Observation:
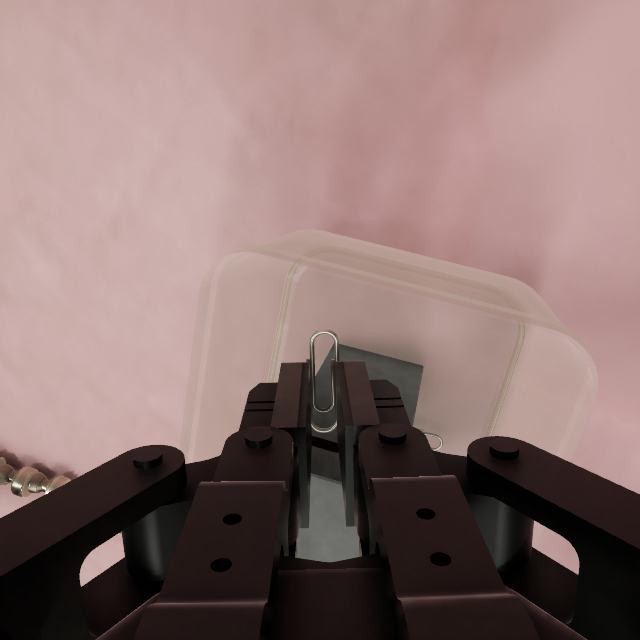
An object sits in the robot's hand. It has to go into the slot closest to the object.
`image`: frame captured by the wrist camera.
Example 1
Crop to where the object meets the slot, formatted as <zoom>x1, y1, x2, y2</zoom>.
<zoom>200, 280, 430, 510</zoom>
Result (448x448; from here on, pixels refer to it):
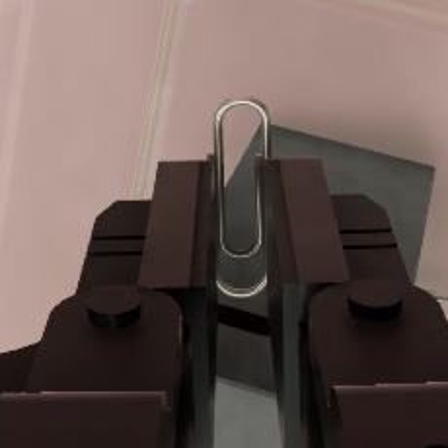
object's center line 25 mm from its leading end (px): [238, 122]
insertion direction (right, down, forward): [-0.18, 0.91, 0.36]
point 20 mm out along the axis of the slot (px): [260, 186]
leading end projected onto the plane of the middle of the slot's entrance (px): [233, 339]
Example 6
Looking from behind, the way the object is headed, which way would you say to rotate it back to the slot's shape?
Clockwise.
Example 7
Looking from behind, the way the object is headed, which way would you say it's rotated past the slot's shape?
Counterclockwise.
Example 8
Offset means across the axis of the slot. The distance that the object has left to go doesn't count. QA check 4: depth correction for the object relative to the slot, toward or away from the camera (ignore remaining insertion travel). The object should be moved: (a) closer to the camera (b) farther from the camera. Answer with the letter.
b
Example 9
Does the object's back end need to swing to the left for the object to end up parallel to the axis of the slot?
no
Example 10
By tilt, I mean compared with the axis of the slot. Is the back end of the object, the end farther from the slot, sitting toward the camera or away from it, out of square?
Toward the camera
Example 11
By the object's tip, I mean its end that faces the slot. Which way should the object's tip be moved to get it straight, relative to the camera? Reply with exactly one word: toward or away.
toward
